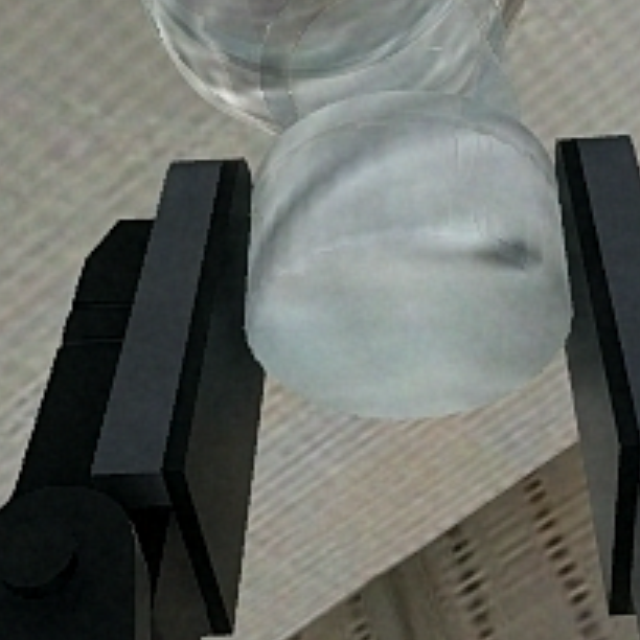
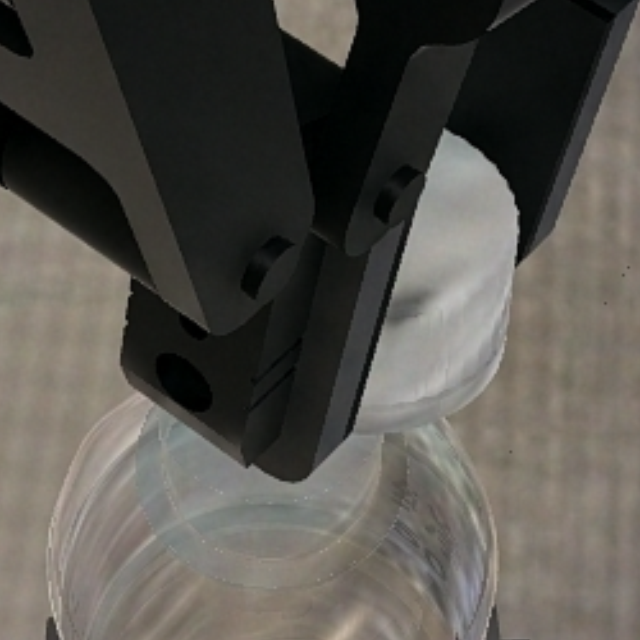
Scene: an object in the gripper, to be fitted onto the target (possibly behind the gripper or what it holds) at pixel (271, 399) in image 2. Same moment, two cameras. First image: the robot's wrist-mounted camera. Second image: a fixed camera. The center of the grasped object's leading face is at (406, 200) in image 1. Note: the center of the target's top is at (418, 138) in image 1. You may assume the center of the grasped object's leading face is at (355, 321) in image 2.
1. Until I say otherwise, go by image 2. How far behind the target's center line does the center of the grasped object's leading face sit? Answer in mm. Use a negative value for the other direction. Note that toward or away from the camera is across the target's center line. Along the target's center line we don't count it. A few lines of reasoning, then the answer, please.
Image 2: leading end at (355, 321), target at (271, 399)
Image 1: leading end at (406, 200), target at (418, 138)
Let g be the gap along the axis, d the offset away from image 2's camera, and s the offset to the right in image 2
s ≈ 8.4 mm
In image 2 it looks 7.9 mm out along the axis: 0.45 g + 0.89 d - 0.04 s = 7.9
In image 1 it looks 5.1 mm out along the axis: 0.64 g + 0.28 d - 0.71 s = 5.1
Solving: g = 17.0 mm, d = 0.7 mm
So: +0.7

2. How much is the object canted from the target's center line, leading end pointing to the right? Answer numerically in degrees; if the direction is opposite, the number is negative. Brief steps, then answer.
Leading end at (355, 321)
10 mm back along its center line: (360, 250)
If it were straight, that would be at (358, 272)
The difference has a component of 0.9 px to the right
At about 10.23 px/mm, that's 0.9 / 10.23 = 0.1 mm
Its rear end leans asin(0.1 / 10) = 1° that way, so its leading end points to the left
So: -1

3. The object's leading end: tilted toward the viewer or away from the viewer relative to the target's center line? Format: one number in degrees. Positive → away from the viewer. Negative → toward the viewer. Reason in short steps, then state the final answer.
If it were straight, the object would be seen about 29° from end-on
It's seen about 44° from end-on
Its rear end leans 44 - 29 = 15° away from the viewer, so its leading end points toward the viewer
So: -15
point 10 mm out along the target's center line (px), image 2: (271, 355)
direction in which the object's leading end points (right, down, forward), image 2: [-0.05, 0.69, 0.72]
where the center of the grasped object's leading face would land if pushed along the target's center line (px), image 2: (349, 398)
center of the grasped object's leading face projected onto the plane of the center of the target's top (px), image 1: (368, 102)
